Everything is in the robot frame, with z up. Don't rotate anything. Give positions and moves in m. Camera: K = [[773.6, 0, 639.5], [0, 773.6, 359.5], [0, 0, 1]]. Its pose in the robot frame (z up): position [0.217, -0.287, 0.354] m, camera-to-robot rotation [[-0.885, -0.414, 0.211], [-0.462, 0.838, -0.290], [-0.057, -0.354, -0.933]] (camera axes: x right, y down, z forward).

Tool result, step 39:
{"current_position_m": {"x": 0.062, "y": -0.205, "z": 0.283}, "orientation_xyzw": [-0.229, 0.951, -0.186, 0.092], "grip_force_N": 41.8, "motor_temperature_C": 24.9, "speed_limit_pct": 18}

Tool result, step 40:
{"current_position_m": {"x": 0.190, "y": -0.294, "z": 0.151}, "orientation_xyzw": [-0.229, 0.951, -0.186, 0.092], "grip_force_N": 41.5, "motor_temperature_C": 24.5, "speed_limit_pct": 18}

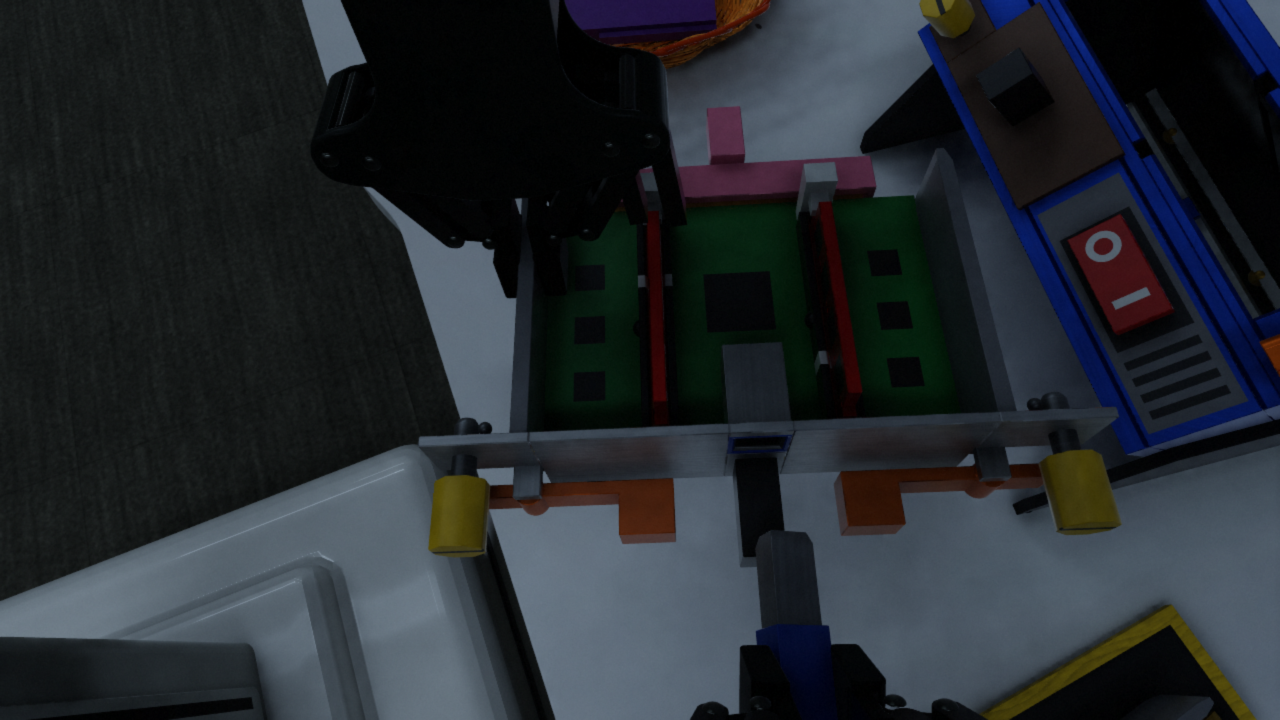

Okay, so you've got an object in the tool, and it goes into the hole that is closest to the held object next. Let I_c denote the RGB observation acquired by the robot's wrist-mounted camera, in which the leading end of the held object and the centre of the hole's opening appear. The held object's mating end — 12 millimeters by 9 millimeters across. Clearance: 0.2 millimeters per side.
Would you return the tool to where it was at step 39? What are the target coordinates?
{"x": 0.062, "y": -0.205, "z": 0.283}
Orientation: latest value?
[-0.229, 0.951, -0.186, 0.092]
